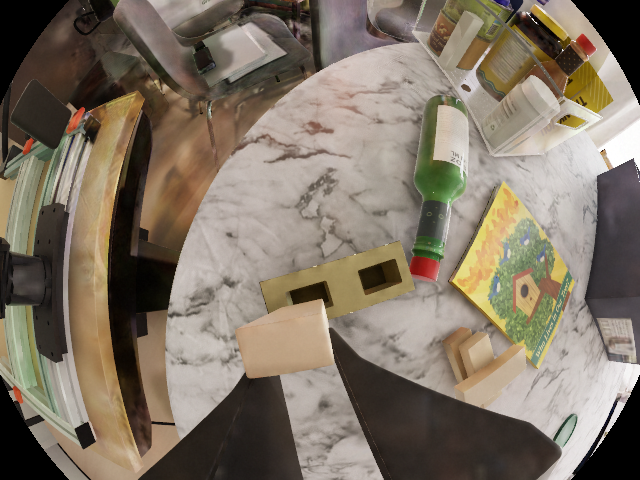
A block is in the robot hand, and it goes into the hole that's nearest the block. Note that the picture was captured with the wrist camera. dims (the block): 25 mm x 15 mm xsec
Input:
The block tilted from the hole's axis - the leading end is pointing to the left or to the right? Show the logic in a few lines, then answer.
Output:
Leading end at (304,315)
50 mm back along its center line: (293,331)
If it were straight, that would be at (302,334)
The difference has a component of 8.1 px to the left
At about 2.73 px/mm, that's 8.1 / 2.73 = 3.0 mm
Its tail end leans asin(3.0 / 50) = 3° that way, so its leading end points to the right
Answer: Right
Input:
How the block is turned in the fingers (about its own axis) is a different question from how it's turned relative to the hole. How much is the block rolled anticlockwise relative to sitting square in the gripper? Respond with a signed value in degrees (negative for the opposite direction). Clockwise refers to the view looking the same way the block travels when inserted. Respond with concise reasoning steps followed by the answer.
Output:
Across its leading end, its midline runs from (283,320) to (325,311)
Square in the fingers, that would run from (283,322) to (324,308)
So it's rolled about 6° clockwise
Answer: -6
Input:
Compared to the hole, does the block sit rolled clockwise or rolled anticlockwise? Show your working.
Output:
Across its leading end, its midline runs from (283,320) to (325,311)
Matched to the hole, that would run from (283,321) to (325,309)
So it's rolled about 3° clockwise
Answer: Clockwise
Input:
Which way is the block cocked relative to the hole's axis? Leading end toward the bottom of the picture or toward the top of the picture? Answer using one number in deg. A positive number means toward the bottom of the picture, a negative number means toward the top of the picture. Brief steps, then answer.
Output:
Leading end at (304,315)
50 mm back along its center line: (293,331)
If it were straight, that would be at (302,334)
The difference has a component of 2.4 px toward the top of the picture
At about 2.6 px/mm, that's 2.4 / 2.6 = 0.9 mm
Its tail end leans asin(0.9 / 50) = 1° that way, so its leading end points toward the bottom of the picture
Answer: 1
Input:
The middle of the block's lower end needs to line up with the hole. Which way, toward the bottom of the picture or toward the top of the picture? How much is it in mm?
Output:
Up, 9.0 mm
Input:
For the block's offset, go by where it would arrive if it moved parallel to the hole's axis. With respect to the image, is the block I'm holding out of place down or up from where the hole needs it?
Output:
down
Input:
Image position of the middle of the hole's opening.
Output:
(309,299)
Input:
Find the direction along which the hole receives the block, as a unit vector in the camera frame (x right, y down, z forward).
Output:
[-0.05, 0.17, 0.98]
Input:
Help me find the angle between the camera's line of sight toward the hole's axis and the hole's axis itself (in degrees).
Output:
4°
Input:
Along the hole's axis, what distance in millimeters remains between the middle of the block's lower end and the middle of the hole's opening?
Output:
Can't tell exactly when looking along the axis: roughly 3 to 19 mm. A side view would help.
